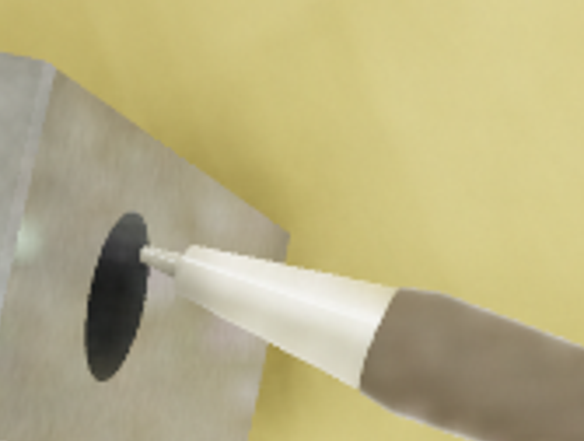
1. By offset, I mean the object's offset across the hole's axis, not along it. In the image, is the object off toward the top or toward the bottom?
Top
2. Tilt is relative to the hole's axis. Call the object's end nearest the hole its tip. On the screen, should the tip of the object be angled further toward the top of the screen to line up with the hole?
No
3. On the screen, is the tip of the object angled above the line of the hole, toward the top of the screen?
Yes
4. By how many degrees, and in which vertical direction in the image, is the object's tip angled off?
10° up
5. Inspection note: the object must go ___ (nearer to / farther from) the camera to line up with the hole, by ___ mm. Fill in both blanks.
Farther from, 3.7 mm
